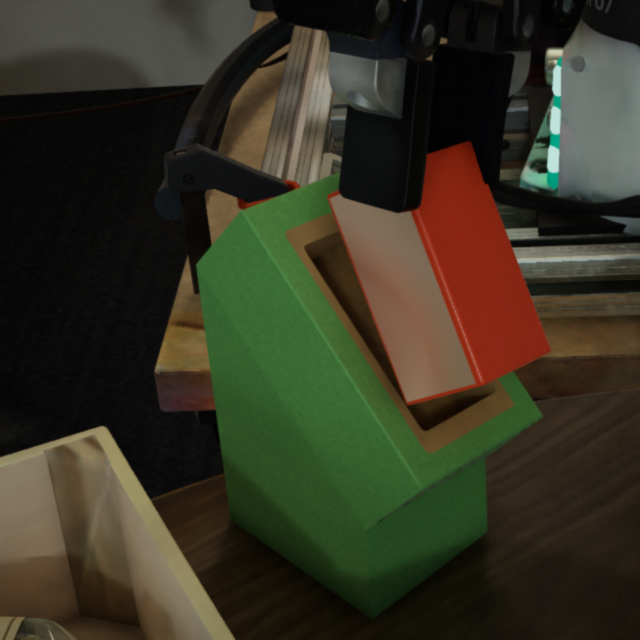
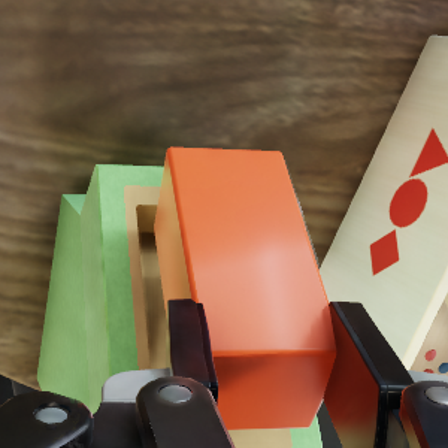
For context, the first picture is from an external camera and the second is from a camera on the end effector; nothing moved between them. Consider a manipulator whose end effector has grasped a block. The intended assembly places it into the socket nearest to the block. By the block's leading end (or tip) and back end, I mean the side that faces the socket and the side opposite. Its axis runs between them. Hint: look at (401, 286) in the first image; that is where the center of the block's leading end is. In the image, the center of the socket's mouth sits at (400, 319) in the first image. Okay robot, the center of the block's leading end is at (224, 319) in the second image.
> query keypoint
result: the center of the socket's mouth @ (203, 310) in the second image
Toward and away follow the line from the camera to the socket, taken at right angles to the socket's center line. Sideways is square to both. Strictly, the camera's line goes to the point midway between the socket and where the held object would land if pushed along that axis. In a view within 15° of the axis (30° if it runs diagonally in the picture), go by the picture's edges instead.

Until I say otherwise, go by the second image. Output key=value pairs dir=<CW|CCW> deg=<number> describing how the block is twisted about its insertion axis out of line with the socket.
dir=CW deg=2.2
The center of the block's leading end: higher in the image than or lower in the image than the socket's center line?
lower
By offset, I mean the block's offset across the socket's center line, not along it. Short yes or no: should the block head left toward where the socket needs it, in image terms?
Yes
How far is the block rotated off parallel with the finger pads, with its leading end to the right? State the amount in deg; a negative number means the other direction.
-5.7
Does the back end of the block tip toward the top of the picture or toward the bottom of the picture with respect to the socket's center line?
up
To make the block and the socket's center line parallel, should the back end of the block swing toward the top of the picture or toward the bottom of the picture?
down
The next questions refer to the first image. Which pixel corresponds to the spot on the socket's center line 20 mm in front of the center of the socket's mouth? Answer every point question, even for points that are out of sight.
(438, 285)
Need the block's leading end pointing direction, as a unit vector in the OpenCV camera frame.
[-0.62, 0.22, 0.75]
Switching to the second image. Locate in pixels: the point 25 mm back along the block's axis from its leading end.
(246, 251)
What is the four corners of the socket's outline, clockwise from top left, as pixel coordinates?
(135, 204), (242, 207), (278, 427), (155, 432)
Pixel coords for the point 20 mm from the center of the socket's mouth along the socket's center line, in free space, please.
(225, 278)
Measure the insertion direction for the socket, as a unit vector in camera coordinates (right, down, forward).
[-0.23, 0.50, 0.84]
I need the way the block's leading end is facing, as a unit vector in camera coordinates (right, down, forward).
[-0.15, 0.72, 0.68]
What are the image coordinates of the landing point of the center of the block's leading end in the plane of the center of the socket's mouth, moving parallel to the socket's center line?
(213, 332)
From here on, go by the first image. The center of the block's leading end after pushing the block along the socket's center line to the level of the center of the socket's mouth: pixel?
(383, 303)
